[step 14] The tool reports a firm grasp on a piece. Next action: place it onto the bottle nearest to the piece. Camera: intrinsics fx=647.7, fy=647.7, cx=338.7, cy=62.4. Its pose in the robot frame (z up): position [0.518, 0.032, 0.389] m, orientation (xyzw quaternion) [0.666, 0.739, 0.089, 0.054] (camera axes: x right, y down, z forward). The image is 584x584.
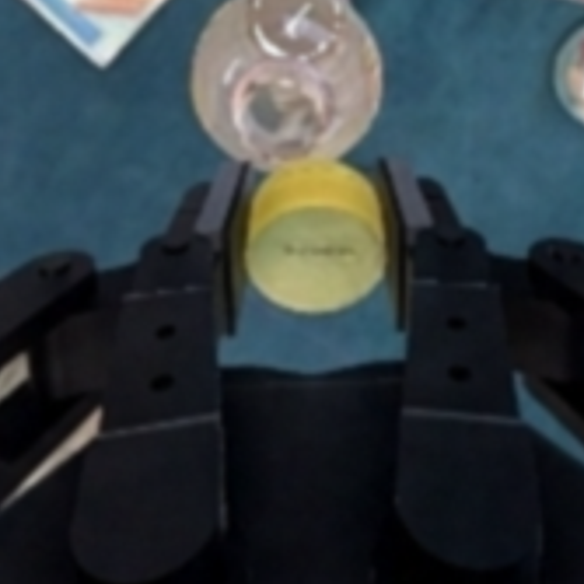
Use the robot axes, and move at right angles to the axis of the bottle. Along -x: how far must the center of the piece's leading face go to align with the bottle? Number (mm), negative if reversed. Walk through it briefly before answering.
Move right ≈ -10.8 mm, along [-0.02, 1.00, 0.00]
Move to the far side ≈ -12.2 mm, along [1.00, 0.02, 0.00]
x: -10.8 × -0.02 + -12.2 × 1.0 = -12.0 mm
Answer: 12.0
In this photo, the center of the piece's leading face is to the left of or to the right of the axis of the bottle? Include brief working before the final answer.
Leading end at (315, 212), bottle at (280, 121)
Gap along the axis ≈ 31.2 mm
Pushed straight on, it lands at (315, 165)
Its miss has a component of 38.2 px right
Scale that way ≈ 3.55 px/mm
Offset = 38.2 / 3.55 = 10.8 mm
Answer: right
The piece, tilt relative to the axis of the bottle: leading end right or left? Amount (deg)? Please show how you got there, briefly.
Leading end at (315, 212)
10 mm back along its center line: (315, 240)
If it were straight, that would be at (315, 231)
The difference has a component of 0.9 px right
At about 4.48 px/mm, that's 0.9 / 4.48 = 0.2 mm
Its rear end leans asin(0.2 / 10) = 1° that way, so its leading end points left
Answer: left, 1°
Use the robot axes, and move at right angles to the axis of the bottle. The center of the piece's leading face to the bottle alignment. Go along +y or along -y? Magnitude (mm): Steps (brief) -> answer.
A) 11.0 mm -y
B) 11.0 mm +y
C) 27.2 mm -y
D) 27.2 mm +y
Move right ≈ -10.8 mm, along [-0.02, 1.00, 0.00]
Move to the far side ≈ -12.2 mm, along [1.00, 0.02, 0.00]
y: -10.8 × 1.0 + -12.2 × 0.02 = -11.0 mm
Answer: A
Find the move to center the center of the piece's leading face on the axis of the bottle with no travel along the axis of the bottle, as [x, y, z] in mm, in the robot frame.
[-11.9, -11.1, 0.0]
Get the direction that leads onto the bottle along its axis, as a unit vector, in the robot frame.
[0.00, 0.00, -1.00]
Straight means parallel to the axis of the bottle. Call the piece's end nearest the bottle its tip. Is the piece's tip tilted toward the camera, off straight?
Yes.
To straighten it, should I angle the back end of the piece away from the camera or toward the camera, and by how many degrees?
Toward the camera, 13 degrees
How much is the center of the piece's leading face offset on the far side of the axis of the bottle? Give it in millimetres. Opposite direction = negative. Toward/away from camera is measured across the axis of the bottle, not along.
12.2
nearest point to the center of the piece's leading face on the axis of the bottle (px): (273, 160)
